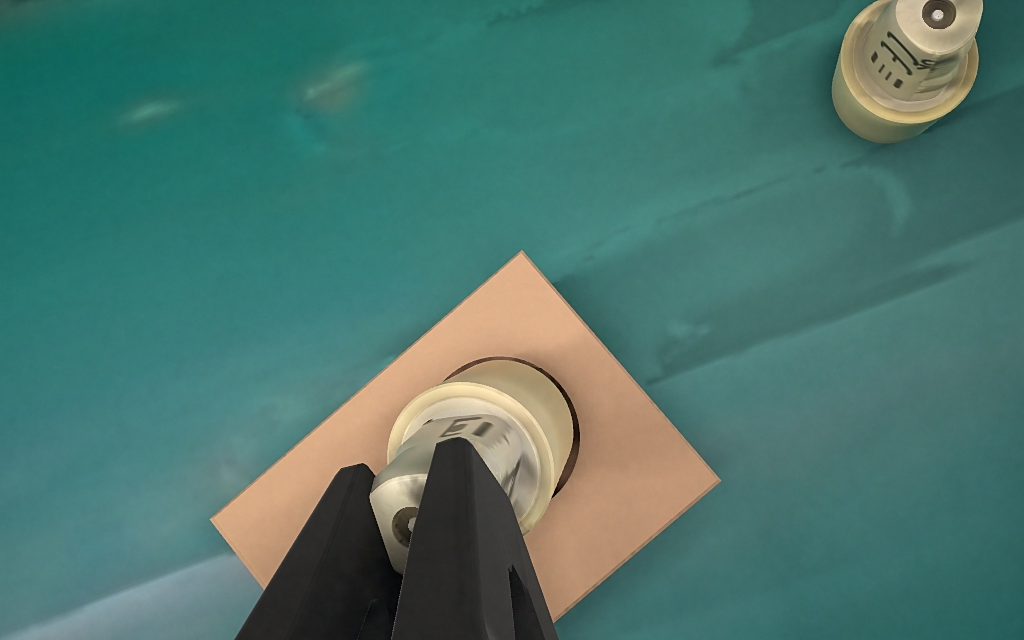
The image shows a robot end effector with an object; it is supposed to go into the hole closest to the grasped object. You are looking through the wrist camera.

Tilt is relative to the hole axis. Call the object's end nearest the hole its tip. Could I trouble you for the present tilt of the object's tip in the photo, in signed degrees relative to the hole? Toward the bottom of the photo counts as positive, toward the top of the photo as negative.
-16°
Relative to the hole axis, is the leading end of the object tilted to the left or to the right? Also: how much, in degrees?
7° right
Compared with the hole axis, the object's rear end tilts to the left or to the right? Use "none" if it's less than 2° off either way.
Left
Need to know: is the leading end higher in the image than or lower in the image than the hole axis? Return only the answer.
Higher
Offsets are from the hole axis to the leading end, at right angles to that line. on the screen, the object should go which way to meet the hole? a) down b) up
a
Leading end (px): (506, 426)
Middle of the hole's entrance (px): (500, 435)
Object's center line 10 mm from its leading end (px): (488, 446)
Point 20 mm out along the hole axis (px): (480, 436)
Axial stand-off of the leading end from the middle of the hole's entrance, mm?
Hard to tell from nearly end-on: about 0 to 12 mm. A look from the side would help.
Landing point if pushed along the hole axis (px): (511, 426)
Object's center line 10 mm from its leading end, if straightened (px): (497, 426)
